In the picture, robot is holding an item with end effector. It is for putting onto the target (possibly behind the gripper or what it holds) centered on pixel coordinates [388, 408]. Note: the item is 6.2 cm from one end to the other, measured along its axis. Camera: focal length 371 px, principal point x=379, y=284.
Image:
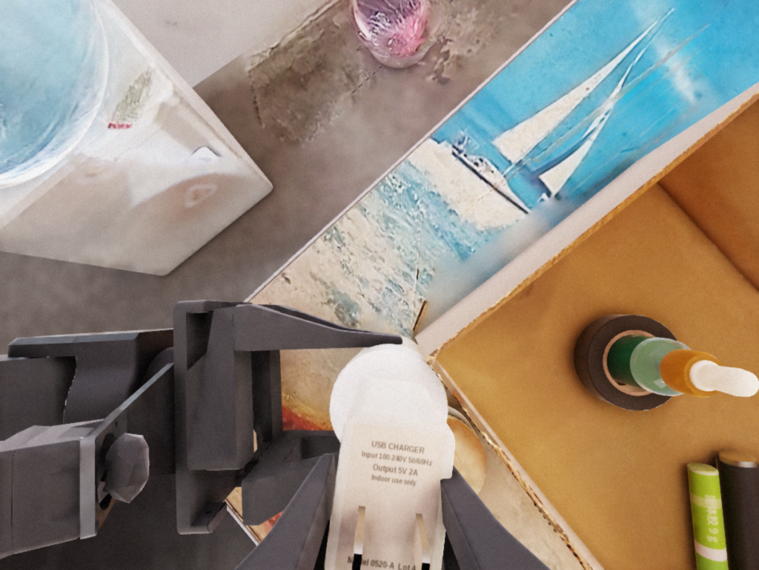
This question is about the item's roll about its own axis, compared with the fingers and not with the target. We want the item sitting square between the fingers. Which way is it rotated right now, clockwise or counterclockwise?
Right now it's rotated clockwise, by 9.4°.
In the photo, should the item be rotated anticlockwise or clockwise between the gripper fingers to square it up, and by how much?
It should be rotated 9.4° anticlockwise between the fingers.
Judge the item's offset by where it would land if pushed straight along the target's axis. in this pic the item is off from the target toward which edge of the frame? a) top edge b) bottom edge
b
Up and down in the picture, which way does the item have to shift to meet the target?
Up
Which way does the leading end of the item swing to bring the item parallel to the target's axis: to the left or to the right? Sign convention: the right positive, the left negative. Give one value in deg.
3.3
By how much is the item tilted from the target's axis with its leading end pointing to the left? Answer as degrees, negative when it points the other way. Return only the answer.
3.3
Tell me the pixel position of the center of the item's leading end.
x=385, y=435
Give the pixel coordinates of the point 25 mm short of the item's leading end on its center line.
x=387, y=464
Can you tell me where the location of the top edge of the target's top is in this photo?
x=388, y=348
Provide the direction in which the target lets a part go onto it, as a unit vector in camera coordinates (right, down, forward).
[0.05, 0.07, 1.00]
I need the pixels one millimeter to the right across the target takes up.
2.3
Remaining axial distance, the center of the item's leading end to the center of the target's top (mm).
Unclear when looking along the axis: roughly 13 to 31 mm. A side view would settle it.
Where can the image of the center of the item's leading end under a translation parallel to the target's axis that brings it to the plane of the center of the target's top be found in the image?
x=387, y=414
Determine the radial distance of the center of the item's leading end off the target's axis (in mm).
2.3
